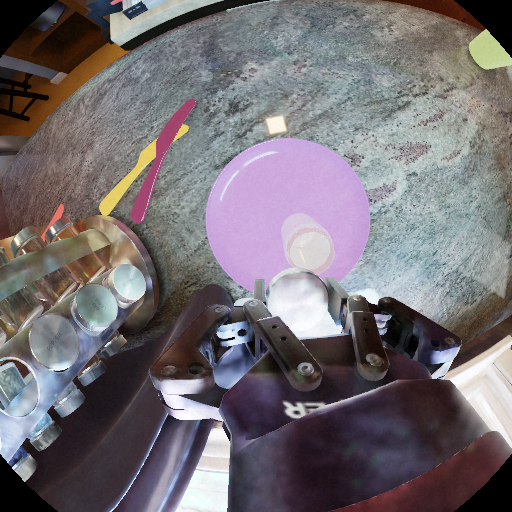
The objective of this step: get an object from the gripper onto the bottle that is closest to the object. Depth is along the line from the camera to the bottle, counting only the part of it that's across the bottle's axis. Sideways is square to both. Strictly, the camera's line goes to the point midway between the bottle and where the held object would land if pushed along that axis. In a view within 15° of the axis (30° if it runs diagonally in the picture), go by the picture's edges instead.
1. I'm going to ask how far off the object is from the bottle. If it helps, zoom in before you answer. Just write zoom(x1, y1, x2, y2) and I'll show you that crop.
zoom(230, 220, 370, 360)
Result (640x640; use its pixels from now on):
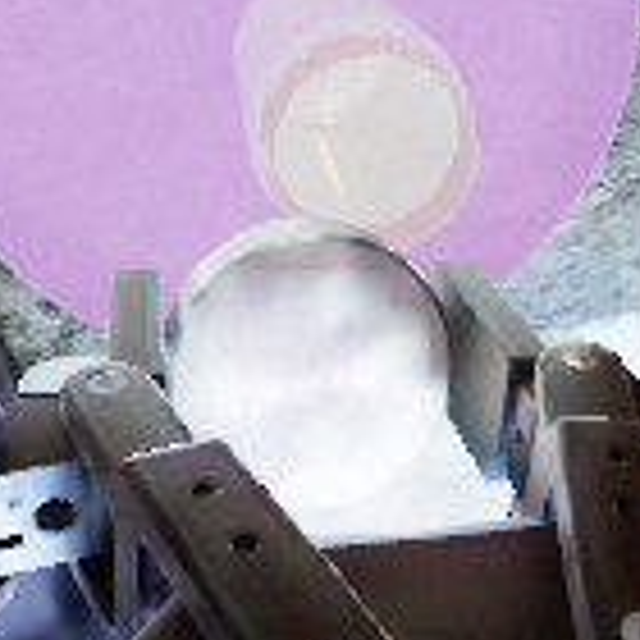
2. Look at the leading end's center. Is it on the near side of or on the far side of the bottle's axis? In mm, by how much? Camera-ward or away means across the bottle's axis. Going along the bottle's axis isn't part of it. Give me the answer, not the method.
far side, 20.1 mm
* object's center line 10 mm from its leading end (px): x=310, y=371
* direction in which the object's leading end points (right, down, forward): [0.01, -0.13, 0.99]
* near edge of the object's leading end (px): x=253, y=225
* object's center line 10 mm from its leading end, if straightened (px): x=305, y=383
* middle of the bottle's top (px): x=373, y=154
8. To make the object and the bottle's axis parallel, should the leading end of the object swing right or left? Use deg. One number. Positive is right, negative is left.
7
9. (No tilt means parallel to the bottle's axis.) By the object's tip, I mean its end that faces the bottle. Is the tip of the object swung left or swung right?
It's swung left.
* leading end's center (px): x=299, y=352
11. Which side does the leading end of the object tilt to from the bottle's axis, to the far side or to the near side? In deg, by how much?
far side, 9°
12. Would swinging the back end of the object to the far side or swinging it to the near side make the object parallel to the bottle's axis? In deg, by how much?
far side, 9°
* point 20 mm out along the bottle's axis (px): x=394, y=193
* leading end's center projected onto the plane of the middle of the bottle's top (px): x=288, y=293
